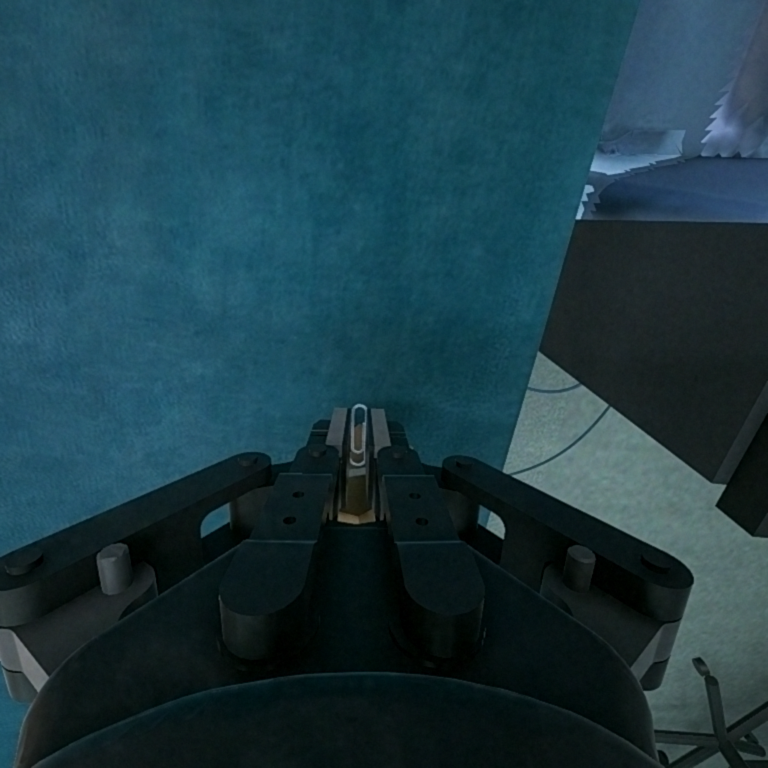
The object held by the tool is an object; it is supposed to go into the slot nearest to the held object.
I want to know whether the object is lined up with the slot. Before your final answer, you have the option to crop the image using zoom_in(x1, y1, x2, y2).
zoom_in(300, 380, 410, 490)
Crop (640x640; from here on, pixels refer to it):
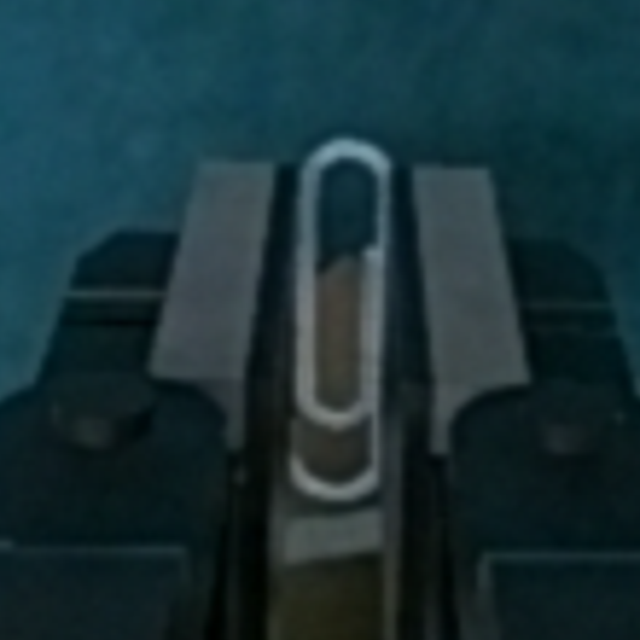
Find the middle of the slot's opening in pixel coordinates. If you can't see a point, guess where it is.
(342, 533)
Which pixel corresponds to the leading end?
(333, 499)
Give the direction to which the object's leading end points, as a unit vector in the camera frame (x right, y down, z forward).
[-0.05, 0.93, 0.37]
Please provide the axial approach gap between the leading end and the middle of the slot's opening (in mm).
0.8
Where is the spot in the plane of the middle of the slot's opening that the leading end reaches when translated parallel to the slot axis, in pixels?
(335, 508)
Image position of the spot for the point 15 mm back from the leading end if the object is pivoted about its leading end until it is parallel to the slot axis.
(297, 317)
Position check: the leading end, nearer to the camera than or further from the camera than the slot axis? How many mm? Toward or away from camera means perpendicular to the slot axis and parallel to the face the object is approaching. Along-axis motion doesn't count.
3.3 mm further
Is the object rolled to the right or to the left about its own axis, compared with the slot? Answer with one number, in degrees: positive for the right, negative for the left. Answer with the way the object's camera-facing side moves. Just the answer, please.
-6
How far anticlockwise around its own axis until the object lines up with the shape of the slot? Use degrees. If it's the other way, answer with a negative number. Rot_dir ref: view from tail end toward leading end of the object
6
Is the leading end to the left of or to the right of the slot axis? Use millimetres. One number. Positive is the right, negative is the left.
-0.2
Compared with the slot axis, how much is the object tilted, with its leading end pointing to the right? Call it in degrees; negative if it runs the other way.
-11
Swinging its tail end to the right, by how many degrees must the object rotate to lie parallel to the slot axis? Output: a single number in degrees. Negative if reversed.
-11
